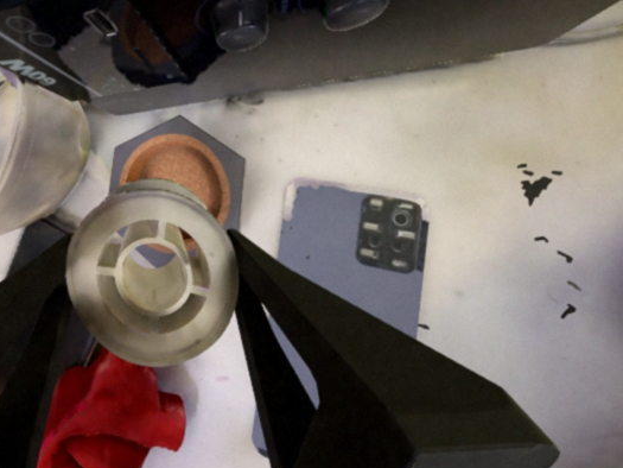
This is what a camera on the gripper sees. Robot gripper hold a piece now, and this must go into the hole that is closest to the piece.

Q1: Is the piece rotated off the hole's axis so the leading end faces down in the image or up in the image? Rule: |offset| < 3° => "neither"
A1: Up

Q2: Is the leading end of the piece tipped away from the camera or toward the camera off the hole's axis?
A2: Away

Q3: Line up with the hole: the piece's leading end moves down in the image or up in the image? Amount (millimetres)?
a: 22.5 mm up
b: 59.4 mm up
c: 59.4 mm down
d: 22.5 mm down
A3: a
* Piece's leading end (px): (153, 245)
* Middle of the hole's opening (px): (170, 192)
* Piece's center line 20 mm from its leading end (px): (152, 262)

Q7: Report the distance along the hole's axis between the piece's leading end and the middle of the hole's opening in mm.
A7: Unclear from this far: probably 36 to 54 mm. A closer look would help.
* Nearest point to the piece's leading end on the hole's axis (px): (146, 192)
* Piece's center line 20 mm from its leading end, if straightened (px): (135, 255)
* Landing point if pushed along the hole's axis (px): (176, 232)
